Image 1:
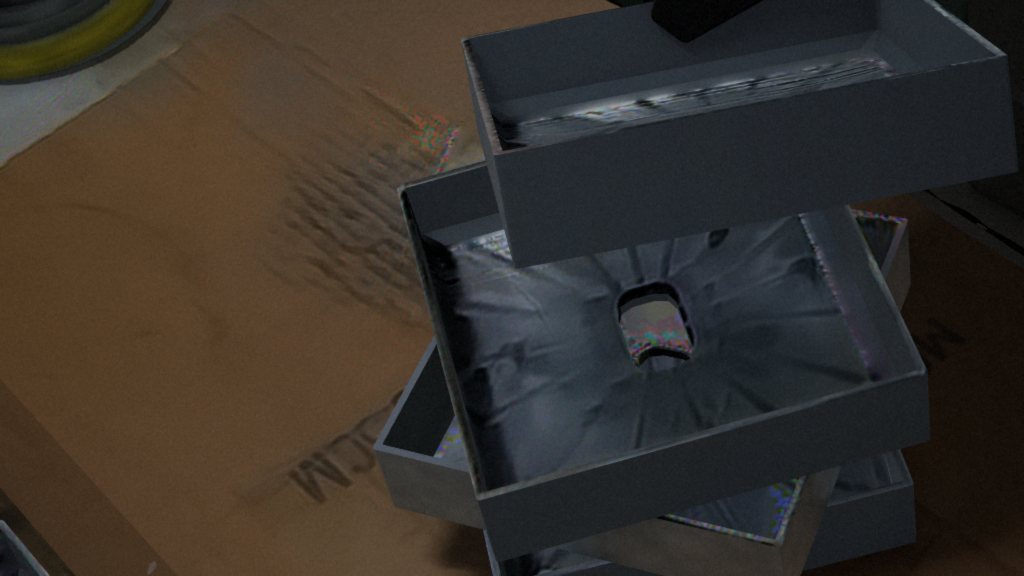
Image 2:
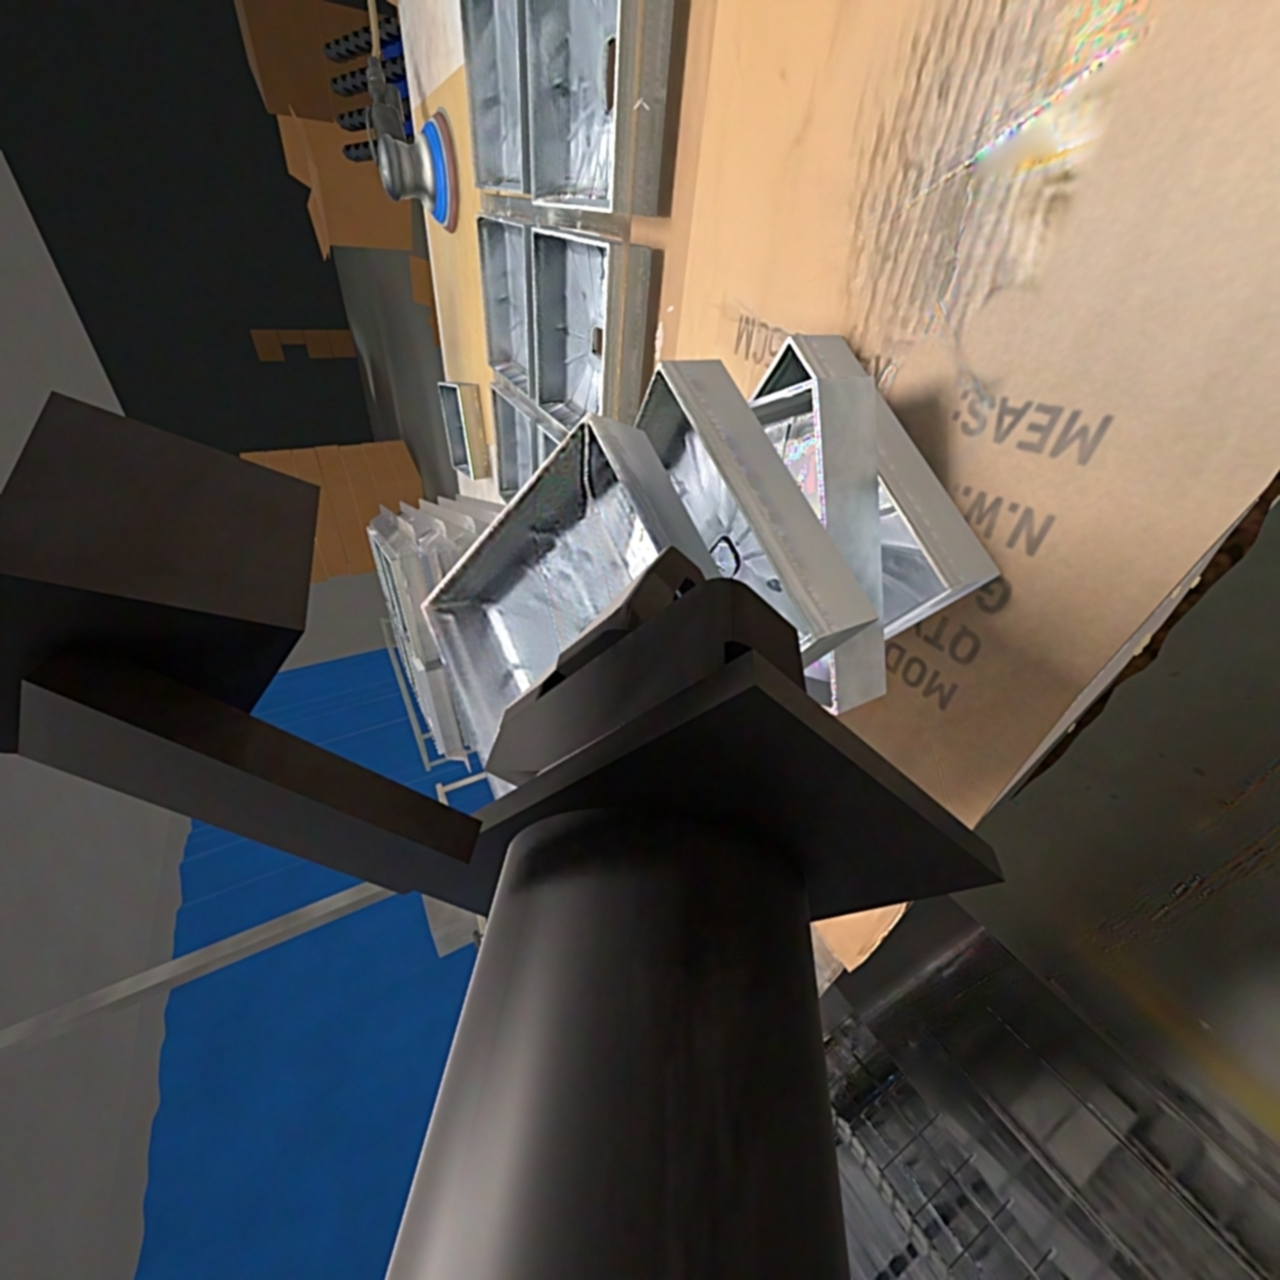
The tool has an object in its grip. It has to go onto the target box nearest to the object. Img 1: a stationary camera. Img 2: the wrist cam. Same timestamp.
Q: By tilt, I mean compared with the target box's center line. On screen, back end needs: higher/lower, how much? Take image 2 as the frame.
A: Lower, 6°

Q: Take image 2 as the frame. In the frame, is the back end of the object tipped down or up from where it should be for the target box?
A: up

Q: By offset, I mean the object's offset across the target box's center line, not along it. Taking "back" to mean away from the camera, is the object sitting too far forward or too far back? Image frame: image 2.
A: too far forward

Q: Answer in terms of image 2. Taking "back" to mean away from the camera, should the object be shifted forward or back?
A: back

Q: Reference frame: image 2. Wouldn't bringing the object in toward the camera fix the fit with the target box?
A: No

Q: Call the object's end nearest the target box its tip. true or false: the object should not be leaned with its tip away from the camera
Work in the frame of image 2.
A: true

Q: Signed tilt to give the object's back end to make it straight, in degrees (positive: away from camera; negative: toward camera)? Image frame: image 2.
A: +26°

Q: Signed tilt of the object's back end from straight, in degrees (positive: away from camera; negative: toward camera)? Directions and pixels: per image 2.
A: -26°

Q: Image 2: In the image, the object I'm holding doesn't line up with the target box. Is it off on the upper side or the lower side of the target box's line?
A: lower

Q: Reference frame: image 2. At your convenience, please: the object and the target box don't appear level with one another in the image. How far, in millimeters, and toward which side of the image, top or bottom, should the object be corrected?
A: Toward the top, 26.9 mm

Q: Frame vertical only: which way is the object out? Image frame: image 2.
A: Toward the bottom

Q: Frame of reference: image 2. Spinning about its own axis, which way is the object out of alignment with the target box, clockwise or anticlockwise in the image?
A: It's out clockwise.

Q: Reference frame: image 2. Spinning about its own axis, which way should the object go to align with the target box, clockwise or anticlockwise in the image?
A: It should go anticlockwise.

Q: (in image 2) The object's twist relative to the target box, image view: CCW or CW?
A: CW
